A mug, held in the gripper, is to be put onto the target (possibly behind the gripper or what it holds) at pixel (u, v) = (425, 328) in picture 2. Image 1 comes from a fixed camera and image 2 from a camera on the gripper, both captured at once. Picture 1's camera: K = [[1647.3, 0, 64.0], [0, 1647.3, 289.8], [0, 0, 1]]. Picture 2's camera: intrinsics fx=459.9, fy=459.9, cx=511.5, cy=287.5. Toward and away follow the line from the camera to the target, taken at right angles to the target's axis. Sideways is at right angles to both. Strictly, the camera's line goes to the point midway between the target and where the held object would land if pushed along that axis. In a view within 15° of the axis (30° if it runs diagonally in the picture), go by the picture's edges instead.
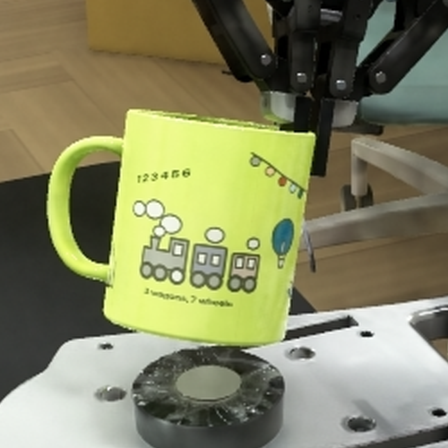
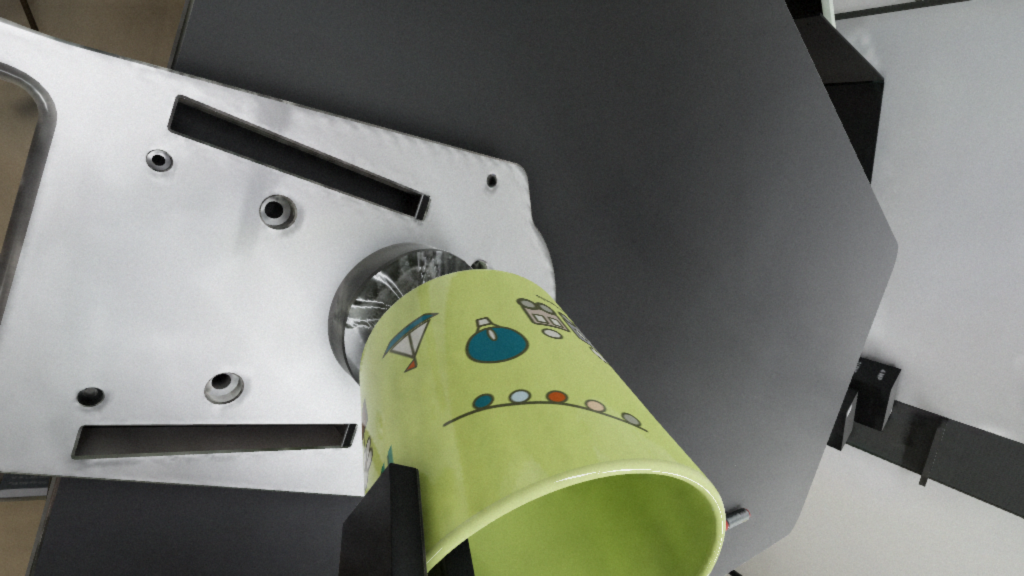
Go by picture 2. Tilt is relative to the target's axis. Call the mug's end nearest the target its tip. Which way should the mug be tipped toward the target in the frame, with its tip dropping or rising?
dropping
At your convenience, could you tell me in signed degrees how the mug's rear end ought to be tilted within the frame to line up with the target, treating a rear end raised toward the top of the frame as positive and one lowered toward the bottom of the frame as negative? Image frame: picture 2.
+20°
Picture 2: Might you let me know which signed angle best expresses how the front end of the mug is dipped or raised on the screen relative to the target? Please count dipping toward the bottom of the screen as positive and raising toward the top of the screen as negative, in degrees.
-20°
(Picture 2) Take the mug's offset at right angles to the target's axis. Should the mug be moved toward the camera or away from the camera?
toward the camera
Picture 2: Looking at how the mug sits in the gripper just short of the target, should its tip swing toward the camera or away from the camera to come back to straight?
Its tip should swing 11° toward the camera.
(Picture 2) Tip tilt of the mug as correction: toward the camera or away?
As correction, the tip should be tilted 11° toward the camera.
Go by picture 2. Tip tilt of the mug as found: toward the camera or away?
As found, the tip is tilted 11° away from the camera.
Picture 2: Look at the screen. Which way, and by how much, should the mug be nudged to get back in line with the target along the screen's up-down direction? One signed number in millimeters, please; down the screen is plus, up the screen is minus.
-2 mm
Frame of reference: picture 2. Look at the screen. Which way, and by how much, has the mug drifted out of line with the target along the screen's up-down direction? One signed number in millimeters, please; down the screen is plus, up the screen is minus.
+2 mm
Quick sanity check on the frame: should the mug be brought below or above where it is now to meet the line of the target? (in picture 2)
Above
